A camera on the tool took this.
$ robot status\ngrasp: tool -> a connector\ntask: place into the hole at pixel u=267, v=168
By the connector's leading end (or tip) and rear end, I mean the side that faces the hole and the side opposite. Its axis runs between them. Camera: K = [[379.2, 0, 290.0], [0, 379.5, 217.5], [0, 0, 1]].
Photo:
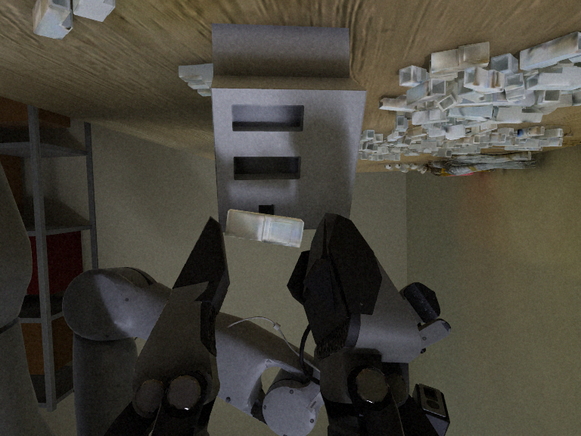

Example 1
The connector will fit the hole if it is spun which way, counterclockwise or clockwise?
counterclockwise
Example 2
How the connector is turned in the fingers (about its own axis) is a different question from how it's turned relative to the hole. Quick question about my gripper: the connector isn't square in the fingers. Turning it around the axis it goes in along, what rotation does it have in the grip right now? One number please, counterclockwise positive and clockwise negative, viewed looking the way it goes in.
-8°
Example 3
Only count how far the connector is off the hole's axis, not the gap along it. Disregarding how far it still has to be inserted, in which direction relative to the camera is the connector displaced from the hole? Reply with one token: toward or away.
away
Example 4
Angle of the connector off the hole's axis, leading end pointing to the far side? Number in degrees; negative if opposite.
25
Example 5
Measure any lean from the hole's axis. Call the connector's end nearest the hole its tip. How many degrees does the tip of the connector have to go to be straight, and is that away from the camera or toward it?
25°, toward the camera
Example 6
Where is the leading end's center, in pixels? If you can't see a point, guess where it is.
(263, 226)
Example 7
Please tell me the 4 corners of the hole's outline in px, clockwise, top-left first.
(233, 156), (301, 156), (299, 179), (234, 180)
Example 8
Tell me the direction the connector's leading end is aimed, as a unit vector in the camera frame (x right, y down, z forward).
[-0.08, -0.10, 0.99]
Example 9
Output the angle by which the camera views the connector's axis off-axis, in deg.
7°
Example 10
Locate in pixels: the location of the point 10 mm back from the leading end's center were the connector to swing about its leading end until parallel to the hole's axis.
(266, 241)
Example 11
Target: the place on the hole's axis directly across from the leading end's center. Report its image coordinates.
(273, 197)
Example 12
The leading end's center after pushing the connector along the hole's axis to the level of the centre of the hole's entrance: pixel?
(259, 194)
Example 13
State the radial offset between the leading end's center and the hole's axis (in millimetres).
12.0 mm
